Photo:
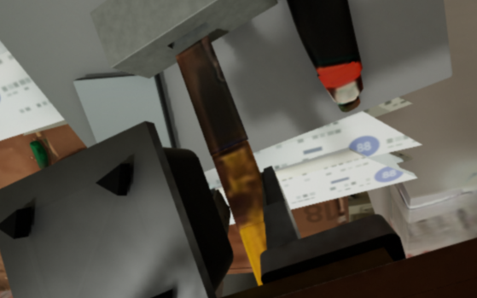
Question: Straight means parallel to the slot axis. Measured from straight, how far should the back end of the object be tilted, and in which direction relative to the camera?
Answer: 7°, away from the camera
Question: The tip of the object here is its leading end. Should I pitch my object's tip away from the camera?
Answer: No.
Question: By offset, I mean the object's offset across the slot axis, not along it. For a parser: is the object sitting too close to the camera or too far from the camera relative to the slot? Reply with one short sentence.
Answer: It is too close to the camera.
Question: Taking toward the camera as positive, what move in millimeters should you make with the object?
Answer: -2 mm
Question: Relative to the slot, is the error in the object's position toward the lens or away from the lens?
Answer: Toward the lens
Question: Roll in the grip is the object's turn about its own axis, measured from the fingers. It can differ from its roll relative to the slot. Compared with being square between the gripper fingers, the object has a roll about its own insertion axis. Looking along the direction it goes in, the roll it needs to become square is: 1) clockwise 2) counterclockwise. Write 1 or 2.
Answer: 1
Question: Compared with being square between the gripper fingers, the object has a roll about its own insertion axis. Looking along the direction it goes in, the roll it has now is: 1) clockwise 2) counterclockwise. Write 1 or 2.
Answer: 2
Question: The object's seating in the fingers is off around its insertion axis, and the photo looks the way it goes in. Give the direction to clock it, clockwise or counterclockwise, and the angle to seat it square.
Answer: clockwise, 9°
